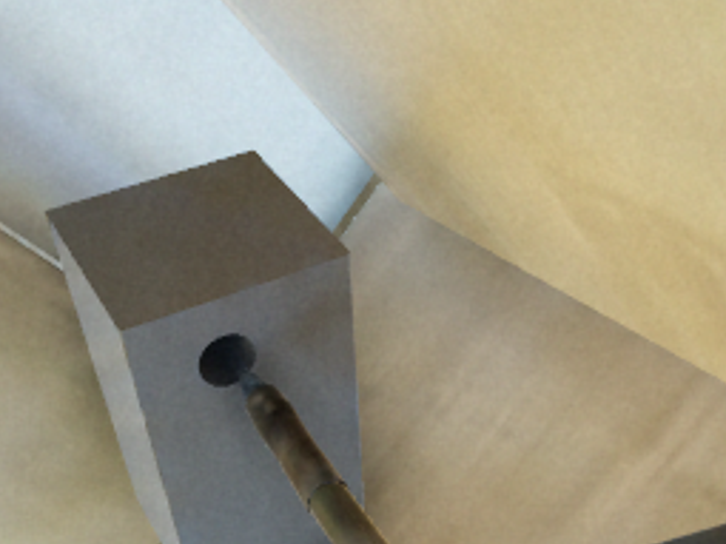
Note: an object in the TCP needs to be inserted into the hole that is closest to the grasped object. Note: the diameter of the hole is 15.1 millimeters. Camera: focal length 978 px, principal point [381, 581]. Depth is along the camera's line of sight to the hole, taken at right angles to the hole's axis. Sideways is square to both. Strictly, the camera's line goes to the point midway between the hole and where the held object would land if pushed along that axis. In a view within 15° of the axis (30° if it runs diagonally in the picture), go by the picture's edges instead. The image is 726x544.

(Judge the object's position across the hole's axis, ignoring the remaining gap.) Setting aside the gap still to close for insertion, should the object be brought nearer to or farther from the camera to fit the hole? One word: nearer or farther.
nearer

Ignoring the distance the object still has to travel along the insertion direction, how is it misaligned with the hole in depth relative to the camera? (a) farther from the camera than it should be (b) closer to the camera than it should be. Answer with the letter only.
a
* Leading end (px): [241, 369]
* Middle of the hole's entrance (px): [227, 360]
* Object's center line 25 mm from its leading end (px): [283, 429]
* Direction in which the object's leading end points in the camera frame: [-0.47, -0.68, 0.56]
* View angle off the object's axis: 41.6°
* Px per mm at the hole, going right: 4.1
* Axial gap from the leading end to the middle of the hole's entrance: 1 mm
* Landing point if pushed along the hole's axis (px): [240, 367]
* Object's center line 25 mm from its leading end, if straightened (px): [284, 429]
